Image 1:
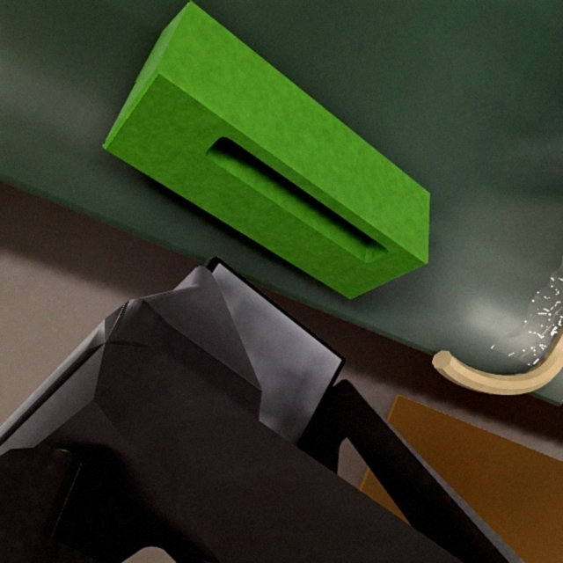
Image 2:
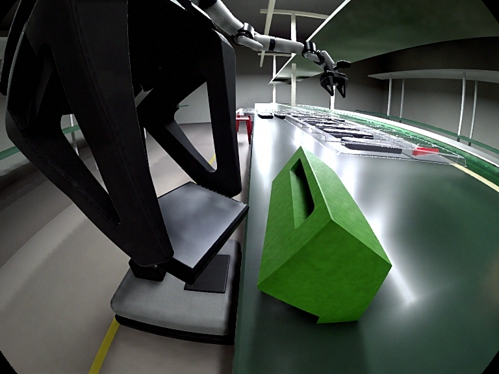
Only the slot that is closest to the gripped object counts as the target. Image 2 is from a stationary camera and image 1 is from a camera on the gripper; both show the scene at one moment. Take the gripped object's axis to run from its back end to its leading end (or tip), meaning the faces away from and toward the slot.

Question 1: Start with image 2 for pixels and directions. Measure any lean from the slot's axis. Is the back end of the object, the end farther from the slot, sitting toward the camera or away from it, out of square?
Away from it
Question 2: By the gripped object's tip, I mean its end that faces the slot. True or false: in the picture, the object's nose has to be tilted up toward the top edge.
False
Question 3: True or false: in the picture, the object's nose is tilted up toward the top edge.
True
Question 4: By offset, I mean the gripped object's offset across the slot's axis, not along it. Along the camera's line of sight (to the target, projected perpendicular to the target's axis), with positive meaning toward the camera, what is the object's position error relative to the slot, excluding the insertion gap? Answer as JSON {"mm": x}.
{"mm": 2.7}
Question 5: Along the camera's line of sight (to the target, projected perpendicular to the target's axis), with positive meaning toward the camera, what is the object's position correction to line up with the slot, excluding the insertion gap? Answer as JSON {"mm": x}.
{"mm": -2.7}
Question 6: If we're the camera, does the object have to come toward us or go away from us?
away from us
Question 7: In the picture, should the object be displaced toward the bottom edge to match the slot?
No
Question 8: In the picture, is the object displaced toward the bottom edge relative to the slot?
Yes
